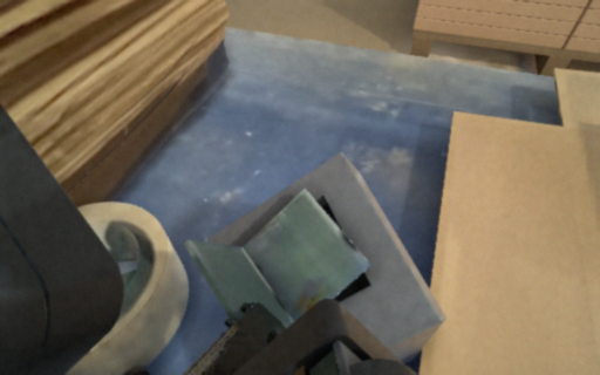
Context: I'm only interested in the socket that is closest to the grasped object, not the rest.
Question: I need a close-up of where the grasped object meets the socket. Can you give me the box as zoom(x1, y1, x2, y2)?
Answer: zoom(240, 135, 480, 375)
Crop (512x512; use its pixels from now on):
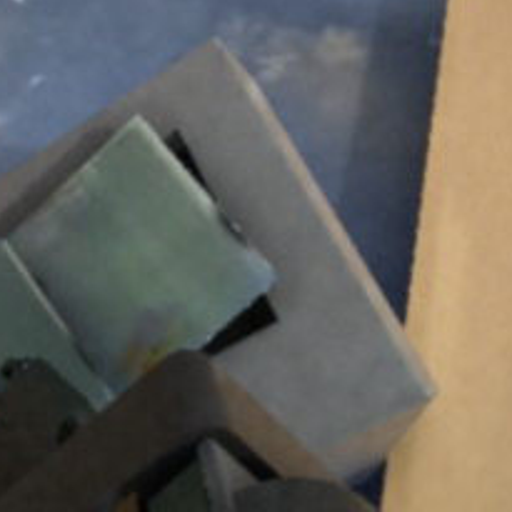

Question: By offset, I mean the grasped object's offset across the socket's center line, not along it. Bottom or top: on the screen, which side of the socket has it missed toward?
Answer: top

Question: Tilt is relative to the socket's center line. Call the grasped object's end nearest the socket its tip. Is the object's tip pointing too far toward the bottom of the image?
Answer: No

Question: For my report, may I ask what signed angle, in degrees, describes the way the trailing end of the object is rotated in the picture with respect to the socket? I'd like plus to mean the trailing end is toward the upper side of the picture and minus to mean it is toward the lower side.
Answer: -2.4°

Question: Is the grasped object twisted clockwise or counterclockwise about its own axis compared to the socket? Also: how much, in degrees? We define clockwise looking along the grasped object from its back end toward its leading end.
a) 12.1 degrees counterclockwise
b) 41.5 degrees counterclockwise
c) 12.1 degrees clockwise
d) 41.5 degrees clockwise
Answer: a

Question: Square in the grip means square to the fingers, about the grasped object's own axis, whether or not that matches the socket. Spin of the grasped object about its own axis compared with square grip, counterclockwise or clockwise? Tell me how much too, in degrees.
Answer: Counterclockwise, 1.2 degrees

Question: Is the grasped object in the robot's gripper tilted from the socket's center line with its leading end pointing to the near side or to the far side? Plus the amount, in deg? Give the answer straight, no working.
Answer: Far side, 4.4 degrees

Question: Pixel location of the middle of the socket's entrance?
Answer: [138, 269]

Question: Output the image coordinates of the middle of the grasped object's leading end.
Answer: [131, 261]

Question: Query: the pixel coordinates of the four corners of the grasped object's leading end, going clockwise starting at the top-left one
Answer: [2, 246], [141, 116], [280, 277], [121, 418]

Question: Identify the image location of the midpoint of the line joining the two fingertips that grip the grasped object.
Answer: [49, 388]

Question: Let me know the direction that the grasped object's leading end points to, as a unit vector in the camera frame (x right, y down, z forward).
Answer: [0.35, 0.22, 0.91]

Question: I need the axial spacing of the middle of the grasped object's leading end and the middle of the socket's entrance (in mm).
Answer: 5 mm

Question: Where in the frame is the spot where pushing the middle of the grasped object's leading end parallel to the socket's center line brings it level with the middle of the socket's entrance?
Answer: [140, 263]

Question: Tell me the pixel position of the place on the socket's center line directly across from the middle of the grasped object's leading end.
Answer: [129, 267]
